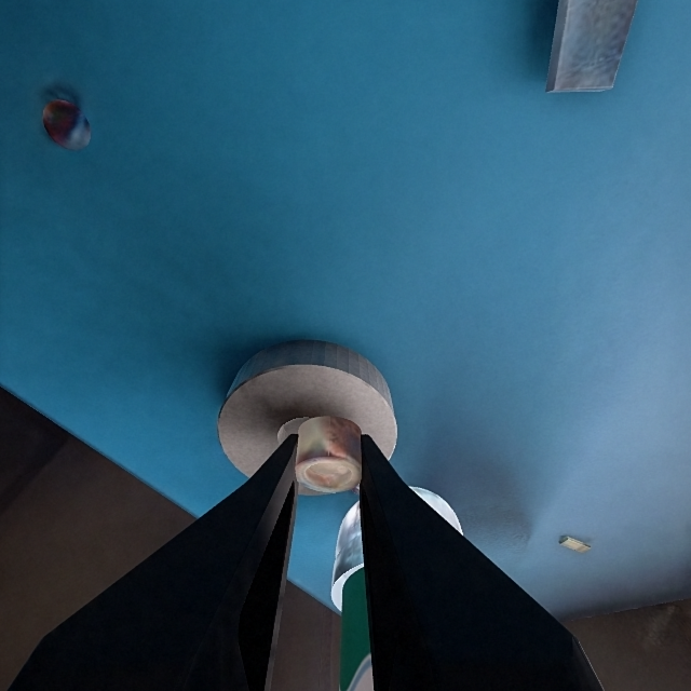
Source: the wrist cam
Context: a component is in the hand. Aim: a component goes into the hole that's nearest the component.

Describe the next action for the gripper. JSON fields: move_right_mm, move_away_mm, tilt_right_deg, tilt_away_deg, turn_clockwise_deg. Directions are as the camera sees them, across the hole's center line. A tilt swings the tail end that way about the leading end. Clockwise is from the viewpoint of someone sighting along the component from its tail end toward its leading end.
{"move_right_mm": -7.7, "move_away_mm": 9.5, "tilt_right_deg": 0, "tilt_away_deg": -13, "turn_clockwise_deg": 0}
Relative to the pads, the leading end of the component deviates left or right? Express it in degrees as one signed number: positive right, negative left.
1
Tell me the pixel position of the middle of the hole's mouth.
(307, 439)
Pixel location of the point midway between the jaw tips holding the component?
(329, 448)
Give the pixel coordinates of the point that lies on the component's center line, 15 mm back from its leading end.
(328, 476)
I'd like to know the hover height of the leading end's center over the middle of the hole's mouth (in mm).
6 mm
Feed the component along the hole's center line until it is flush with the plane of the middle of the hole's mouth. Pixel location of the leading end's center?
(330, 422)
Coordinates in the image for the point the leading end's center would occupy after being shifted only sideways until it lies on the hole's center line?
(306, 451)
